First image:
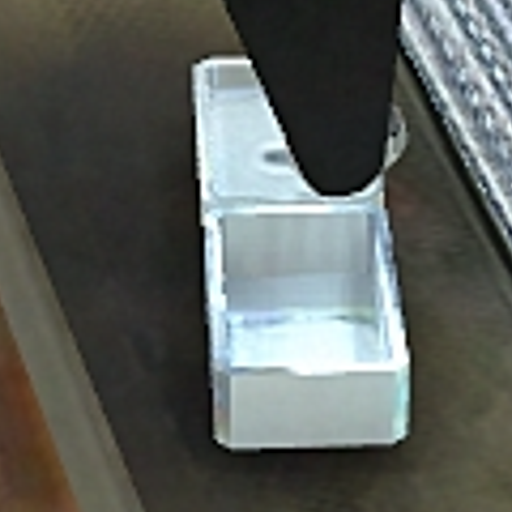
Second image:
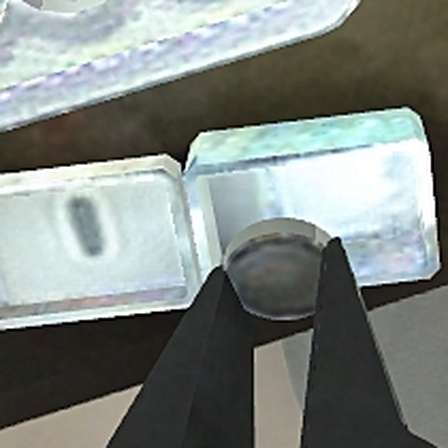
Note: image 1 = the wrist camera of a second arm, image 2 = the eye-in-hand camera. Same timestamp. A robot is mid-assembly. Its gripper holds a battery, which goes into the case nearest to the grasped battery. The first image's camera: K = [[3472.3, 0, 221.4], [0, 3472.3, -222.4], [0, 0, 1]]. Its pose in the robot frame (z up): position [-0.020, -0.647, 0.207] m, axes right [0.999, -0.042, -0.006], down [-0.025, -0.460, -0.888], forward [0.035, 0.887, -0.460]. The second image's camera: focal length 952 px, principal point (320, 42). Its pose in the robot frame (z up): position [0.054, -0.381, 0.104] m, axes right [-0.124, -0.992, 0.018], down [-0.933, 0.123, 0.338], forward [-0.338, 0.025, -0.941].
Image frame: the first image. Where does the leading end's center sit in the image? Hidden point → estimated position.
(348, 154)
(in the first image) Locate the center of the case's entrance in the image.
(303, 286)
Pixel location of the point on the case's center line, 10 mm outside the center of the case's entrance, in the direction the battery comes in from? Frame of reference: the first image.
(304, 199)
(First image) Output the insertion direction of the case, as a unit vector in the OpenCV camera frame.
[0.01, 0.89, 0.46]
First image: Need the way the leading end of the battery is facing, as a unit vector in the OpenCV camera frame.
[0.20, 0.88, 0.43]
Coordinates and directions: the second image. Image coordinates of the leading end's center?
(283, 256)
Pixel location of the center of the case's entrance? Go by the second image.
(314, 223)
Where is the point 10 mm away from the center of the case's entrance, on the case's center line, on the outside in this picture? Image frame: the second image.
(315, 273)
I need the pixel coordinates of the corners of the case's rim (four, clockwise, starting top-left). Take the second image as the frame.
(194, 175), (417, 148), (429, 269), (216, 294)
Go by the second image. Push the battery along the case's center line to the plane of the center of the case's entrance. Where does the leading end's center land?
(285, 191)
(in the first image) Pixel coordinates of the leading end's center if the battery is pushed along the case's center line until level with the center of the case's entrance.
(347, 268)
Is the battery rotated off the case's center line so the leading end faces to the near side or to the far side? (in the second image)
Near side
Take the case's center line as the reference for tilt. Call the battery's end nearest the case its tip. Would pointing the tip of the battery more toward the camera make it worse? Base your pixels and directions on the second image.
Yes
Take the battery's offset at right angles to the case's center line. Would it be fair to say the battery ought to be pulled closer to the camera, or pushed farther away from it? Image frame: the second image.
pushed
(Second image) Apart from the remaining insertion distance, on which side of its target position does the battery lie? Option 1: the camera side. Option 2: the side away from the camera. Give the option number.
1
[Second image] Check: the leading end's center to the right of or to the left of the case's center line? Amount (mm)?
3.2 mm left
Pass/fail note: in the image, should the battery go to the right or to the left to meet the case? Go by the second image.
To the right
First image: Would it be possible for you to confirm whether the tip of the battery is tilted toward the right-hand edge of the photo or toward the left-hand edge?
It is tilted toward the right-hand edge.
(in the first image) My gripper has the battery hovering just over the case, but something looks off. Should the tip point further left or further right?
Further left.
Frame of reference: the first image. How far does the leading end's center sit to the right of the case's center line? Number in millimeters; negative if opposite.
4.2
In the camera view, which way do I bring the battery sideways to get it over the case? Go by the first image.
To the left
